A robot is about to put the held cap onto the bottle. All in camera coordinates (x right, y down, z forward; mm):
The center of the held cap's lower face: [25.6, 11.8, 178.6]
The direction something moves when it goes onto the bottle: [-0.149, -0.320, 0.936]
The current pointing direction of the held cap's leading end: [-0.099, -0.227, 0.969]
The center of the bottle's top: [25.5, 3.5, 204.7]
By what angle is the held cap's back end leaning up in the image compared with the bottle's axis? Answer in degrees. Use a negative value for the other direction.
5.7

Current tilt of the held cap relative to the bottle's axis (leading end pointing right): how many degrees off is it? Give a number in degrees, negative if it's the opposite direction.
2.9

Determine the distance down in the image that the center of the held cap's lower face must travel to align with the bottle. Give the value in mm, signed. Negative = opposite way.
0.6

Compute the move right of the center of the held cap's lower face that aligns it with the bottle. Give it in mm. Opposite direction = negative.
4.0
